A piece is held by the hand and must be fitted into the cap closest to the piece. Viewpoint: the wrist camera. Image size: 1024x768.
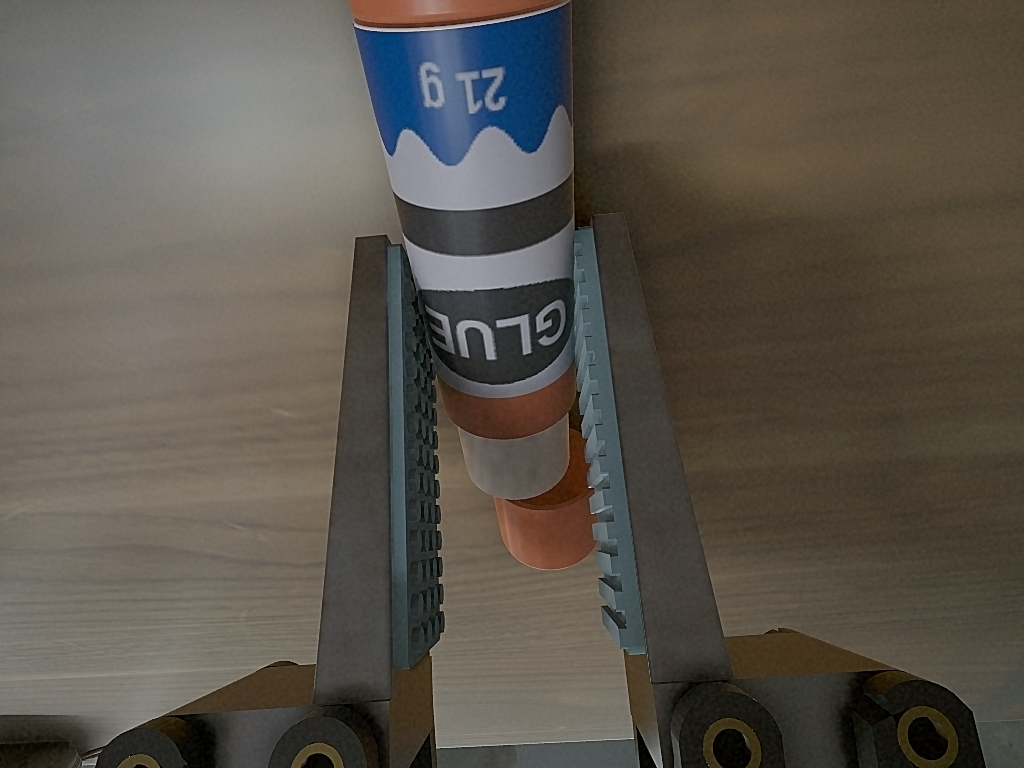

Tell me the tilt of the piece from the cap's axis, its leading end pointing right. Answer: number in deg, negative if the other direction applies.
-1
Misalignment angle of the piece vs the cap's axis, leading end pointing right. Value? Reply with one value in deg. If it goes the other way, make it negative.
-1
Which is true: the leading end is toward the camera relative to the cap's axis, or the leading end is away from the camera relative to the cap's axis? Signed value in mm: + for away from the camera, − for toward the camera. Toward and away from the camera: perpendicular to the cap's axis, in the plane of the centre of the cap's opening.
-2.3
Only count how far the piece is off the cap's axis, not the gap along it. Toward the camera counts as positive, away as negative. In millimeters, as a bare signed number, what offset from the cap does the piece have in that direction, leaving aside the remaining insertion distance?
2.3
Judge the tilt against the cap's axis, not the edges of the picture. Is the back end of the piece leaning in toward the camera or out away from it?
toward
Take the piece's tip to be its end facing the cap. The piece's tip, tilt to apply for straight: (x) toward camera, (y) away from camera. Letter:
x
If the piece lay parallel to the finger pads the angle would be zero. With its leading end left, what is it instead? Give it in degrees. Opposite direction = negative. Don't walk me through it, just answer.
0
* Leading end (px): (517, 457)
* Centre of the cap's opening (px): (544, 463)
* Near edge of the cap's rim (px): (550, 505)
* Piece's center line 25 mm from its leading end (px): (506, 371)
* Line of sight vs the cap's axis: 41°
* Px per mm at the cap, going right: 4.3
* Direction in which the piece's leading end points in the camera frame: [0.09, 0.74, 0.66]
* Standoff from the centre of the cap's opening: 5.8 mm
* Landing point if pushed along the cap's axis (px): (519, 474)
